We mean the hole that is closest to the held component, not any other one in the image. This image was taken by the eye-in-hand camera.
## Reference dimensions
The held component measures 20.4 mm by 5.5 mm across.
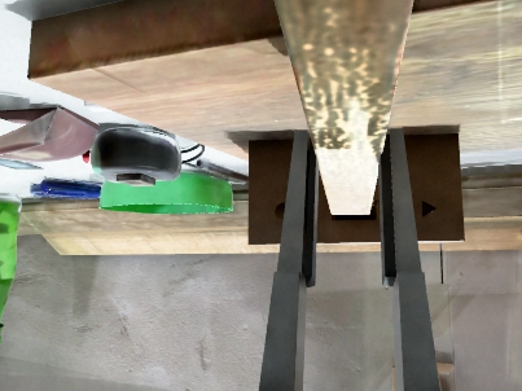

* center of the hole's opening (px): (354, 210)
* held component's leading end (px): (350, 209)
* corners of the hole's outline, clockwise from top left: (331, 201), (378, 199), (378, 219), (331, 220)
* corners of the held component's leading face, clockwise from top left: (331, 204), (369, 204), (369, 215), (331, 214)
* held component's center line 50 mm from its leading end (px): (349, 188)
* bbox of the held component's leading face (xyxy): [331, 204, 369, 215]
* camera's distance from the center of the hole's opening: 24.4 cm
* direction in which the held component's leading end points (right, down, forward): [0.05, 0.24, 0.97]
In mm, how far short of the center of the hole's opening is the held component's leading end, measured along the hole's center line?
Can't tell exactly from nearly end-on: probably 0 to 9 mm. A side view would help.
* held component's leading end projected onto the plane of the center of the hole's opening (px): (350, 210)
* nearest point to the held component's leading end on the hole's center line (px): (354, 209)
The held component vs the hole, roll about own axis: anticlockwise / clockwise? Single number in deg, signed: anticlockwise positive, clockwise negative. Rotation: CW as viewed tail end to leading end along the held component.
-1.2
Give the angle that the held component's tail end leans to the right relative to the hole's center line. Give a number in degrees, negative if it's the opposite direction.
1.2
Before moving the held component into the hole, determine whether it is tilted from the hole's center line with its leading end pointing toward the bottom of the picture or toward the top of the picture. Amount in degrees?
down, 5.6°
